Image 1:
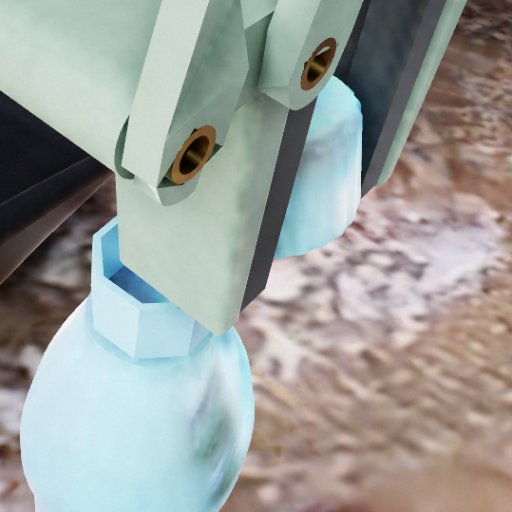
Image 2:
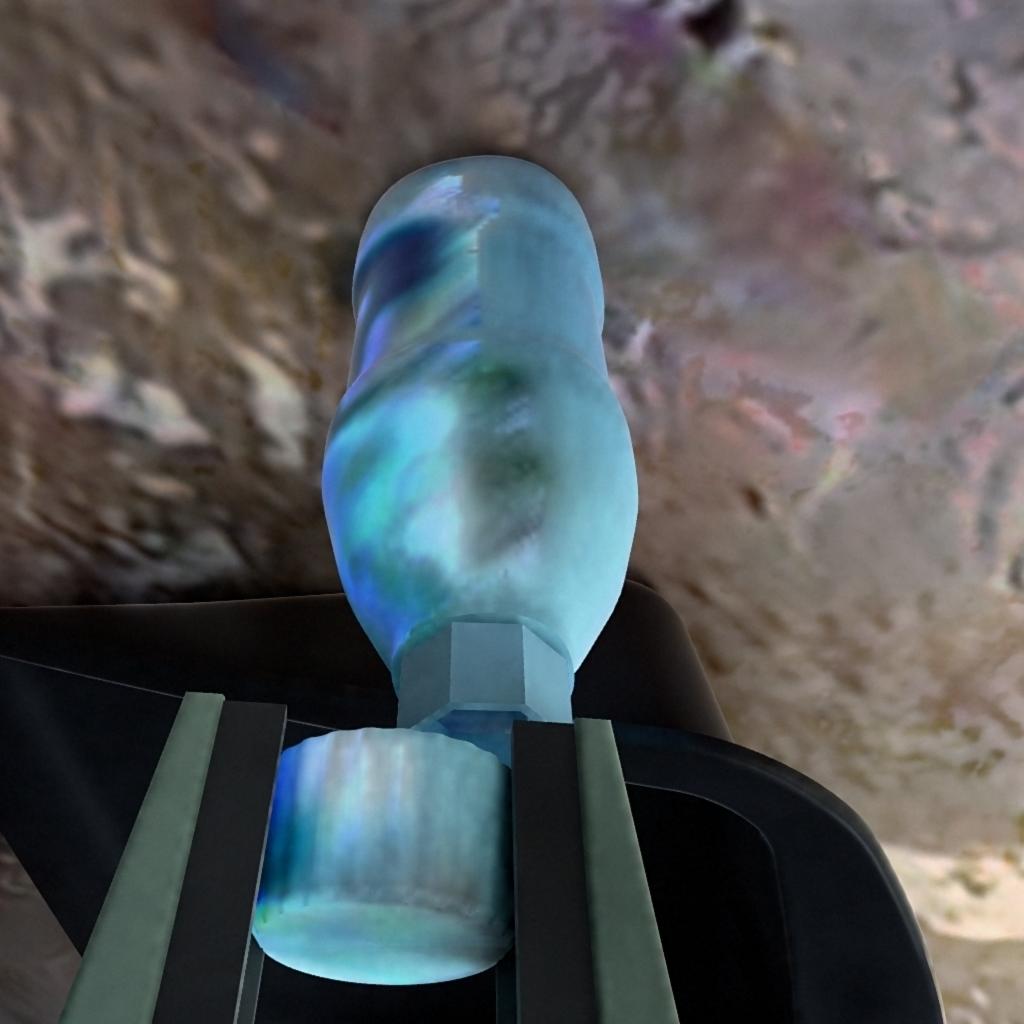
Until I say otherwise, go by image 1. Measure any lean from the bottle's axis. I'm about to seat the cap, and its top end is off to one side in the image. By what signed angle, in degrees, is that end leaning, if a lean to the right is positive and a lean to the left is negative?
-13°
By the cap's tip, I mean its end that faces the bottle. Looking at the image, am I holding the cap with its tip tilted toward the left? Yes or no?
No
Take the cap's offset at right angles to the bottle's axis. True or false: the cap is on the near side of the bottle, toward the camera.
False
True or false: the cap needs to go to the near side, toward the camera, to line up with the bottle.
True
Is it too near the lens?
No
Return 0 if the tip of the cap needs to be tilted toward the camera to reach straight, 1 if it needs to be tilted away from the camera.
1
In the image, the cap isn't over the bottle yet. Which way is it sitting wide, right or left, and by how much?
Right, 17 mm
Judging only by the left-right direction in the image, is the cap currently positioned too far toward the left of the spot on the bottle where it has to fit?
No
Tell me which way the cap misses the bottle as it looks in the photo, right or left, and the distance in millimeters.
Right, 17 millimeters
